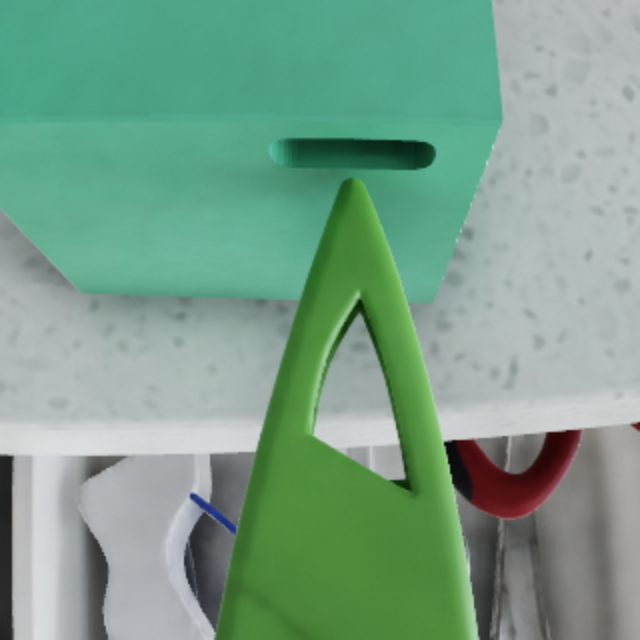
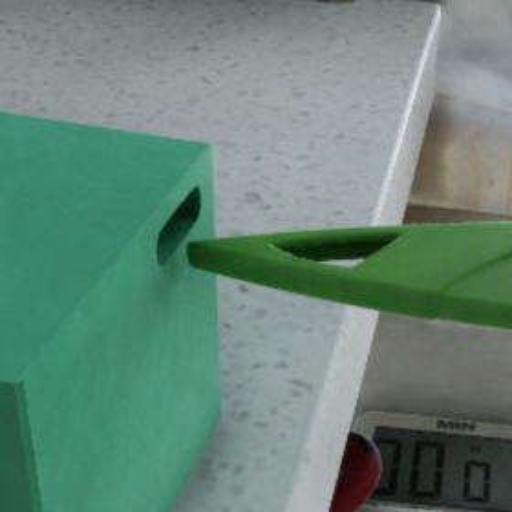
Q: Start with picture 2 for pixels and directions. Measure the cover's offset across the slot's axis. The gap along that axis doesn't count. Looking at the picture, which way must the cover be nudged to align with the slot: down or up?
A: Up
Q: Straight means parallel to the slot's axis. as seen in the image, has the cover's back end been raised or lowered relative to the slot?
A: it's been raised.
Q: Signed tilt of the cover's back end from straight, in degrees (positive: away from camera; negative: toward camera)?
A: -4°
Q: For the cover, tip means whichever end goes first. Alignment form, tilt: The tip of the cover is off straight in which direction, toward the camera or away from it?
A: The tip is off straight by 4° away from the camera.
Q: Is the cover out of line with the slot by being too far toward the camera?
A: No
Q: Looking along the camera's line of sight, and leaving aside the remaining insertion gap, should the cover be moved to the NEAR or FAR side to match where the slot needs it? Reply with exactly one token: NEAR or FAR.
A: NEAR
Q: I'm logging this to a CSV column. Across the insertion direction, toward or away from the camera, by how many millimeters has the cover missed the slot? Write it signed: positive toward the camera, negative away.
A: -3.1
